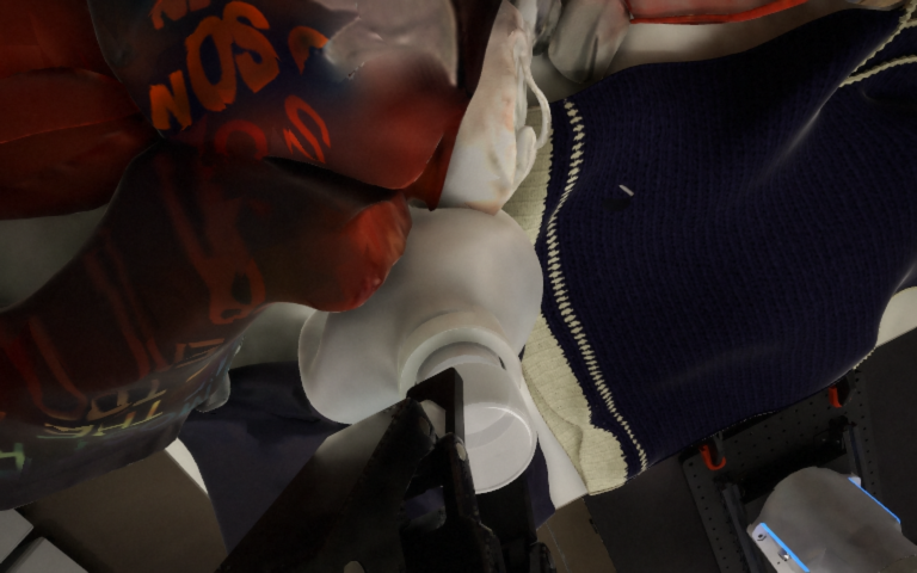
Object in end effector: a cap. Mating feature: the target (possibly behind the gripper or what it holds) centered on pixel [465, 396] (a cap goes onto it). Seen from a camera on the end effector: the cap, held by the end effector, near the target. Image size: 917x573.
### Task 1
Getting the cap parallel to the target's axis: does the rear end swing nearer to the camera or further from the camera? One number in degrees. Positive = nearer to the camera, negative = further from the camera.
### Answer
3
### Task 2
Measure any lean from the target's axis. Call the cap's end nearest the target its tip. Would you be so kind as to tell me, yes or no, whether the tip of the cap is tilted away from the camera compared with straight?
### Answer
No
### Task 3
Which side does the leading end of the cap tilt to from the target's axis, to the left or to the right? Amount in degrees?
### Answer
0°
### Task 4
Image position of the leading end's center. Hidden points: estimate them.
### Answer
(468, 407)
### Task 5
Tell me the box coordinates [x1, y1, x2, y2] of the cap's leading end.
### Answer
[413, 360, 521, 451]
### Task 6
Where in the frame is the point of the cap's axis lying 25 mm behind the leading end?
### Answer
(479, 448)
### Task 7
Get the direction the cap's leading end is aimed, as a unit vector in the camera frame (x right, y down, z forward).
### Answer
[-0.15, -0.35, 0.92]
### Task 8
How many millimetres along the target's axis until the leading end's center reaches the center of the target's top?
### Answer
8 mm
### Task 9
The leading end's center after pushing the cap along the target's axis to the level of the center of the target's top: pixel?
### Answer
(465, 396)
